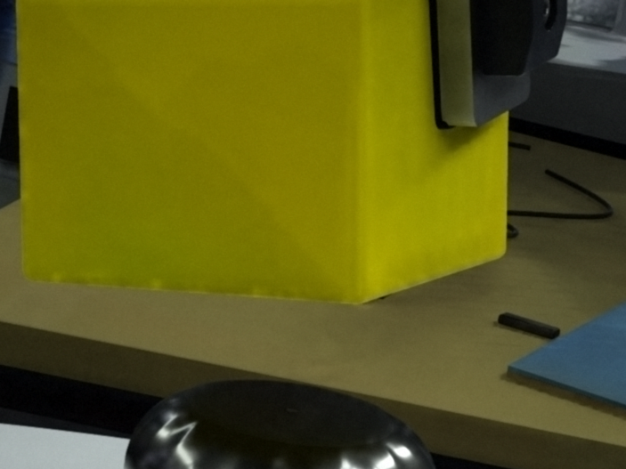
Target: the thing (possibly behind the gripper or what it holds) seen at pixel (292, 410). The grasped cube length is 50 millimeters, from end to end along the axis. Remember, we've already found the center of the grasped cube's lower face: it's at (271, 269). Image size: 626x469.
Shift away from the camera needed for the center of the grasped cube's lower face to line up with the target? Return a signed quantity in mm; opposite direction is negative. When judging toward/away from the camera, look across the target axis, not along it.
-7.2
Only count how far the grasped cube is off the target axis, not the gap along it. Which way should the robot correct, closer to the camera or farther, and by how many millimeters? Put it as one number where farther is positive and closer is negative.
-7.2 mm
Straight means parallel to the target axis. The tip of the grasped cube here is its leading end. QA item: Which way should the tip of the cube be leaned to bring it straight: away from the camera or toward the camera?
The tip should be leaned 6° away from the camera.
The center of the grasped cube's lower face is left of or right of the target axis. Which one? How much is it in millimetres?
Left, 5.4 mm
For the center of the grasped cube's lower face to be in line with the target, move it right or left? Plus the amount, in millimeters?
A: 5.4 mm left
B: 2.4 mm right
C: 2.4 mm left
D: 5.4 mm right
D
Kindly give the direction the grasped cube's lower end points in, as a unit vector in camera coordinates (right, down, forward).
[0.00, 0.98, 0.20]
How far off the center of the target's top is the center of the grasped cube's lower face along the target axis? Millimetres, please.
17.1 mm
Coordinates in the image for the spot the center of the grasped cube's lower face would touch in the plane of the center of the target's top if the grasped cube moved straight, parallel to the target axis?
(255, 389)
